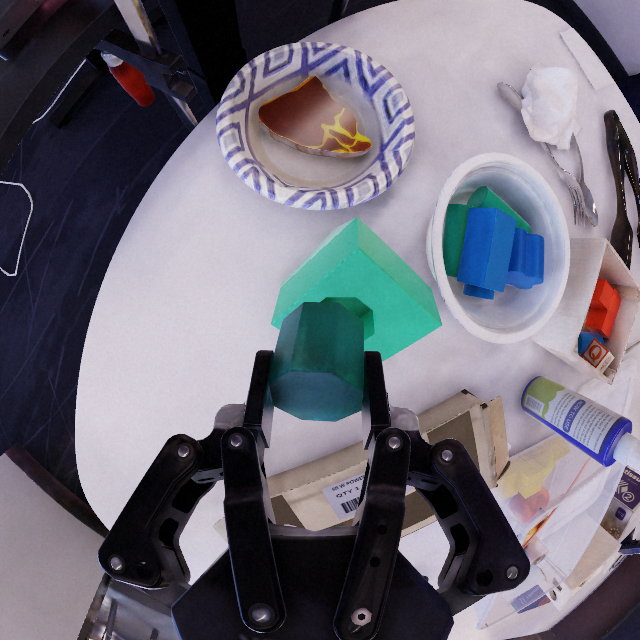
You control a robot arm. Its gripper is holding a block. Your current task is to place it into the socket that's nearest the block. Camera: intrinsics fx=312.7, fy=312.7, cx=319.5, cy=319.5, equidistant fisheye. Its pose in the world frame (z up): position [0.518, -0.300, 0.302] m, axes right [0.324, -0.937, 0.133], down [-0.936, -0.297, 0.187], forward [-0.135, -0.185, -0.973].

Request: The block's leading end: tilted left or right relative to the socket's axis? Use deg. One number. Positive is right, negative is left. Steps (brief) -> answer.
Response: Leading end at (323, 331)
30 mm back along its center line: (317, 382)
If it were straight, that would be at (319, 381)
The difference has a component of 1.7 px left
At about 2.34 px/mm, that's 1.7 / 2.34 = 0.7 mm
Its tail end leans asin(0.7 / 30) = 1° that way, so its leading end points right
Answer: 1
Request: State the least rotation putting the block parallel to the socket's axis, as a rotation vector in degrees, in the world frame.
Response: [1, 1, 1]
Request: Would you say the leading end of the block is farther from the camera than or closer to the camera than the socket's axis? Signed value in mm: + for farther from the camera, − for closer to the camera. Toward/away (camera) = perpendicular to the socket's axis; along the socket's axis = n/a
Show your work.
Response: Leading end at (323, 331), socket at (341, 323)
Gap along the axis ≈ 27.4 mm
Pushed straight in, it lands at (326, 296)
Its miss has a component of 26.0 px closer to the camera
Scale that way ≈ 1.3 px/mm
Offset = 26.0 / 1.3 = 20.0 mm
Answer: -20.0
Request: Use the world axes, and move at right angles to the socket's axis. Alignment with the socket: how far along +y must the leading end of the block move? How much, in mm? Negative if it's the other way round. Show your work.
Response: Move right ≈ 9.4 mm, along [0.27, -0.94, 0.19]
Move farther from the camera ≈ 20.0 mm, along [-0.78, -0.33, -0.53]
y: 9.4 × -0.94 + 20.0 × -0.33 = -15.4 mm
Answer: -15.4
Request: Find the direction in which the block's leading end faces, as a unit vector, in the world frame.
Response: [0.58, -0.02, -0.81]
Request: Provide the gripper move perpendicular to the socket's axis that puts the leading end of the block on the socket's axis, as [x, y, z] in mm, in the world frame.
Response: [-13.0, -15.5, -8.9]
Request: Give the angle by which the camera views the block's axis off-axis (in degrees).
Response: 46
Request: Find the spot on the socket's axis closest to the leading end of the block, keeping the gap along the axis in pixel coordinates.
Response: (340, 359)
